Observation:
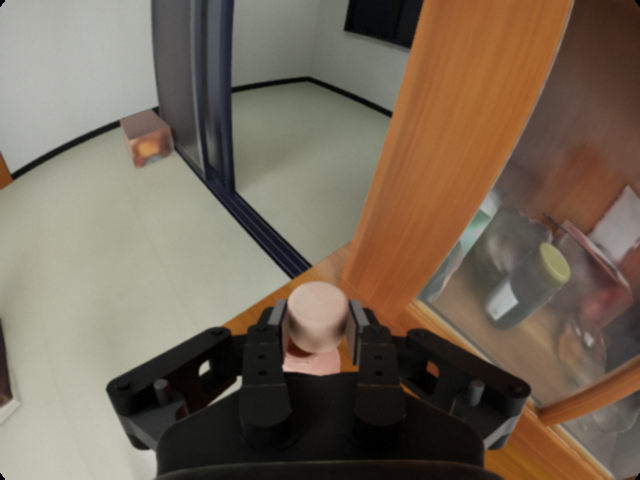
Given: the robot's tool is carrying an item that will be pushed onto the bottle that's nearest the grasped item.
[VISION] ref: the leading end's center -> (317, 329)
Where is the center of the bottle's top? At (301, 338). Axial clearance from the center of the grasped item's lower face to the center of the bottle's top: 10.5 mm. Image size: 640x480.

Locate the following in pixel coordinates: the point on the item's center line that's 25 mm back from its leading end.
(318, 304)
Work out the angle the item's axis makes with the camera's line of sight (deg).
33°
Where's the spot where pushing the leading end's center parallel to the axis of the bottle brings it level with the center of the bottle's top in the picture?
(315, 335)
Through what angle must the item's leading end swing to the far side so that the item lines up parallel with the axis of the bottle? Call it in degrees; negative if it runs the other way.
8
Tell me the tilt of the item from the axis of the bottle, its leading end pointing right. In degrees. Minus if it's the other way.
9
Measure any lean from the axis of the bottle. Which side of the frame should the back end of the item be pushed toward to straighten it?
Right
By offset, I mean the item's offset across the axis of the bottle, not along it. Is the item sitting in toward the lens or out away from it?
out
